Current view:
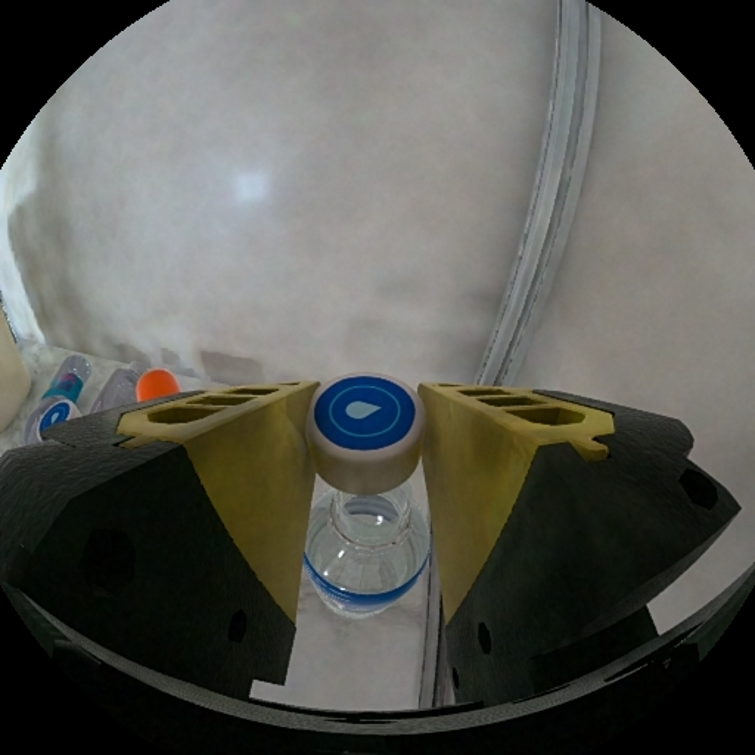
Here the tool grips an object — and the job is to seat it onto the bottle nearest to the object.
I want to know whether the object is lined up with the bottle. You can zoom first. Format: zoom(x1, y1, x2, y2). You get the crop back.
zoom(260, 380, 440, 560)
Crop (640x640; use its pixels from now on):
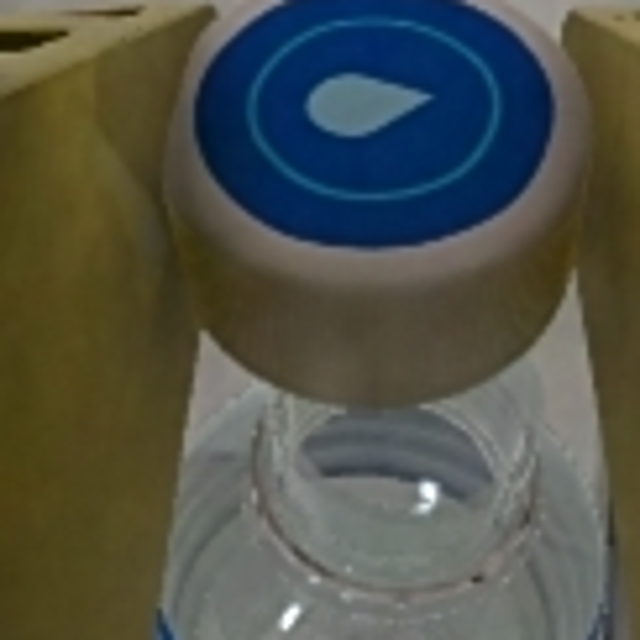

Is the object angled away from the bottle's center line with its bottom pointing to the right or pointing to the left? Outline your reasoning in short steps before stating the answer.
Bottom at (375, 235)
10 mm back along its center line: (374, 152)
If it were straight, that would be at (384, 151)
The difference has a component of 10.1 px to the left
At about 14.07 px/mm, that's 10.1 / 14.07 = 0.7 mm
Its back end leans asin(0.7 / 10) = 4° that way, so its bottom points to the right
Answer: right

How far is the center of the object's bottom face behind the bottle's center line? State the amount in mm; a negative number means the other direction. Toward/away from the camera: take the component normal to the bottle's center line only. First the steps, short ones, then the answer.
Bottom at (375, 235), bottle at (409, 398)
Gap along the axis ≈ 22.7 mm
Pushed straight on, it lands at (360, 377)
Its miss has a component of 14.3 px away from the viewer
Scale that way ≈ 9.08 px/mm
Offset = 14.3 / 9.08 = 1.6 mm
Answer: 1.6

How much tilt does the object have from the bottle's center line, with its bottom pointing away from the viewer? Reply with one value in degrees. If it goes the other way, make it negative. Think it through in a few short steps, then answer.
If it were straight, the object would be seen about 37° from end-on
It's seen about 36° from end-on
Its back end leans 37 - 36 = 1° toward the viewer, so its bottom points away from the viewer
Answer: 1

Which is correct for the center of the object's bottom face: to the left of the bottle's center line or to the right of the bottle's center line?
left

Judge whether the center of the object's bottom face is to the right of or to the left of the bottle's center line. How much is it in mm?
4.9 mm left

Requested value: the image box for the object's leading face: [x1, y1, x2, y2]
[179, 93, 572, 411]

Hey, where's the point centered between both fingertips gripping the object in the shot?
(377, 85)

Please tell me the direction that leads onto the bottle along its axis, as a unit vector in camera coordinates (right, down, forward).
[-0.10, 0.77, 0.63]

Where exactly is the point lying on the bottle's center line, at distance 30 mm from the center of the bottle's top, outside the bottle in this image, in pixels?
(446, 201)

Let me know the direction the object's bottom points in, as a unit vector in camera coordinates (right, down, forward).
[-0.02, 0.76, 0.65]

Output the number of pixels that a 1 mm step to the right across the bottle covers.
10.7

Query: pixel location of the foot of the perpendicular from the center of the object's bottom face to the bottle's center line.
(435, 260)
